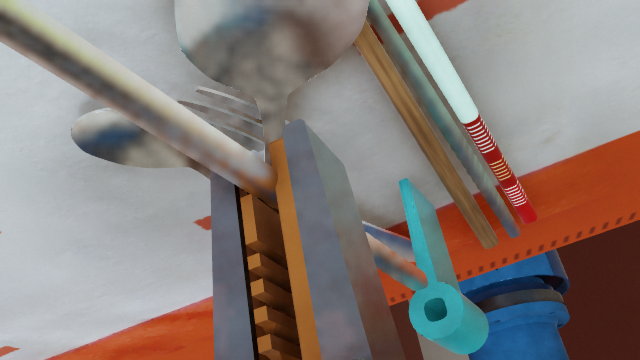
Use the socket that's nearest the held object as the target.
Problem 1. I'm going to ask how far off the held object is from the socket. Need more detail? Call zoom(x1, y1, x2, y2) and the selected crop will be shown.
zoom(370, 230, 480, 340)
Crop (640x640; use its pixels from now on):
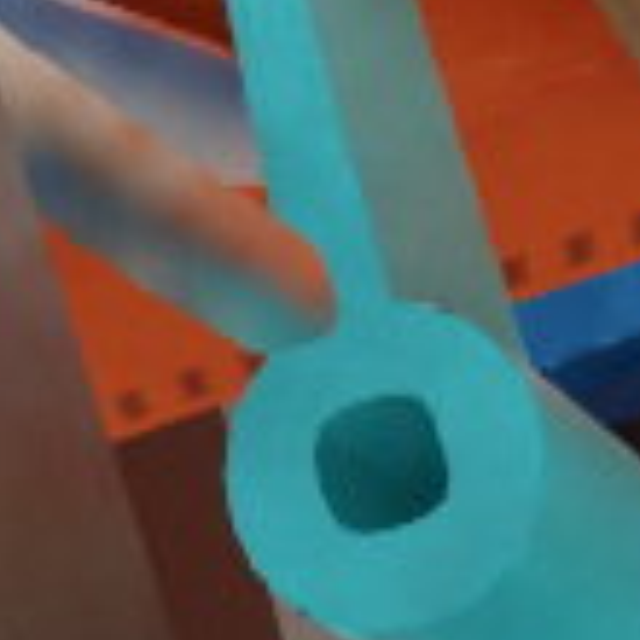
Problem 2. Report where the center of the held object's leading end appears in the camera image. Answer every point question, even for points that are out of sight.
(285, 300)
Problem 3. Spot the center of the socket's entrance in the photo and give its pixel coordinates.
(381, 463)
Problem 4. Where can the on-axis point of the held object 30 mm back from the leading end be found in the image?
(108, 184)
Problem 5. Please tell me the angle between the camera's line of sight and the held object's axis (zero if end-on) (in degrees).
17 degrees
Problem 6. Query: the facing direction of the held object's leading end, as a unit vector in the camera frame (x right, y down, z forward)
[0.39, 0.31, 0.87]
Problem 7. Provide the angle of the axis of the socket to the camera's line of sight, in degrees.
23 degrees
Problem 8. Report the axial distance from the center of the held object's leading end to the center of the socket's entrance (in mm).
21.6 mm
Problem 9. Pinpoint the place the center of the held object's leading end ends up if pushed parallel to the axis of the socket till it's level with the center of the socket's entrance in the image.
(426, 403)
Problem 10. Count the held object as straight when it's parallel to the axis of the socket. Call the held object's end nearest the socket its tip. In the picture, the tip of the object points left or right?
left
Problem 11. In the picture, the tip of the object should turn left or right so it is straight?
right
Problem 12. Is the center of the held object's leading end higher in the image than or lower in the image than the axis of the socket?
Higher
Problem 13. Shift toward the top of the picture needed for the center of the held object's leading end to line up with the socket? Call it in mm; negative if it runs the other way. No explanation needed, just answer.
-3.0
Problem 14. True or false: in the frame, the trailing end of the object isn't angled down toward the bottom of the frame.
False
